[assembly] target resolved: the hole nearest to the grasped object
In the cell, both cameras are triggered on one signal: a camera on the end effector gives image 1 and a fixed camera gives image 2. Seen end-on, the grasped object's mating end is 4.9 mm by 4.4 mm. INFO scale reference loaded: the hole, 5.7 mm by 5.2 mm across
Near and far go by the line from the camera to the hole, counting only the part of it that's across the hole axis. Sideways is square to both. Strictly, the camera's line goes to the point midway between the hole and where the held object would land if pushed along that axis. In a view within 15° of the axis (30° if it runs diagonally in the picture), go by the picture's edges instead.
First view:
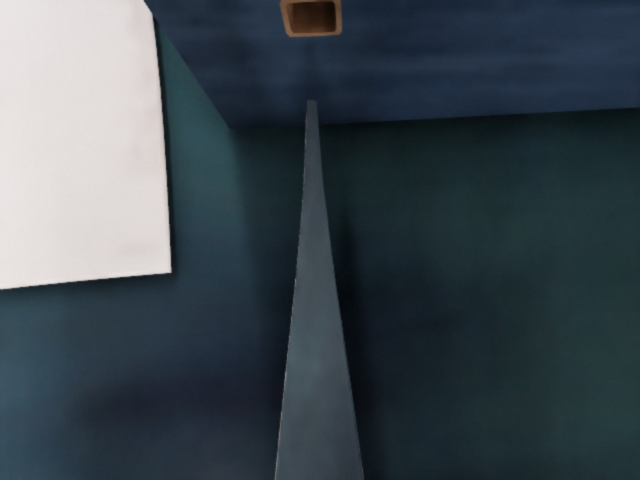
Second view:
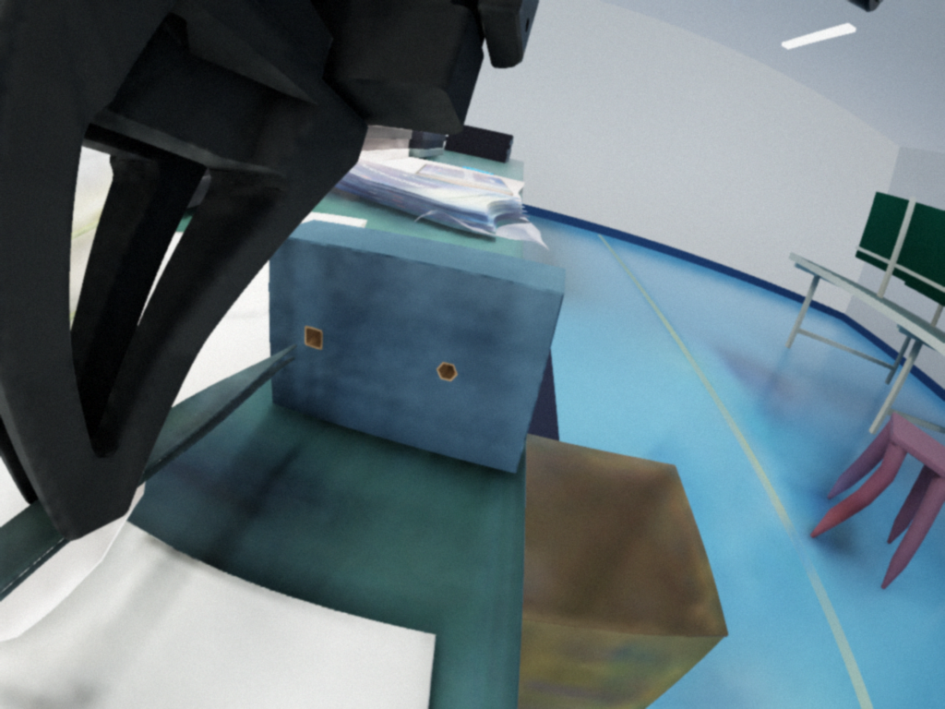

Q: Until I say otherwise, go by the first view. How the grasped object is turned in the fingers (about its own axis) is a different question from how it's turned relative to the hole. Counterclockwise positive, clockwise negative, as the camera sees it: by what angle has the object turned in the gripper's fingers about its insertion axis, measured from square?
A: -6°

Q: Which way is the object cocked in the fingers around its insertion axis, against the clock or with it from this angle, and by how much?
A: With the clock, 6°

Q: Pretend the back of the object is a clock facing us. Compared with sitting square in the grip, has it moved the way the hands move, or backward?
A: It has moved the way the hands move, 6°.

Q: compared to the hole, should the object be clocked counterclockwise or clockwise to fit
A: counterclockwise

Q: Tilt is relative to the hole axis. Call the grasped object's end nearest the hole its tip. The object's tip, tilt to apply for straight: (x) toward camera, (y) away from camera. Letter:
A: x
